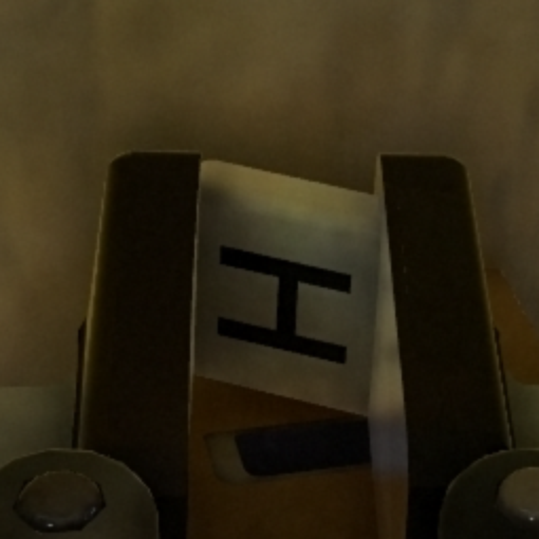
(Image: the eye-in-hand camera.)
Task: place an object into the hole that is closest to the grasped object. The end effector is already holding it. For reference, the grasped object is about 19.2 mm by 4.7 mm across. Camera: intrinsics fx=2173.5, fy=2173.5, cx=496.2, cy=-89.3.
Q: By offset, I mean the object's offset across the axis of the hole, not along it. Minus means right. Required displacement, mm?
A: -6 mm
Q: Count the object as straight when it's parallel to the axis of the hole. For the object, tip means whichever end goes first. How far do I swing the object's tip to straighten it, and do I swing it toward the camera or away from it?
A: 4°, toward the camera
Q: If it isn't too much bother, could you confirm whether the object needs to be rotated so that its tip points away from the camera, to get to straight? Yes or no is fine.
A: No
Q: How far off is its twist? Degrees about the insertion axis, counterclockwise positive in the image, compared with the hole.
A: -32
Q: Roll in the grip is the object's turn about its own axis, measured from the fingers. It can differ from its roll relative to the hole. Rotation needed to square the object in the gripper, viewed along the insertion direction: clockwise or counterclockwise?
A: Counterclockwise
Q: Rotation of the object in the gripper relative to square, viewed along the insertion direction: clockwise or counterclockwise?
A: Clockwise
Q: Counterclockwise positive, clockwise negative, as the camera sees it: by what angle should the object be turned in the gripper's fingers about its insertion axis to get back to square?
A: 21°
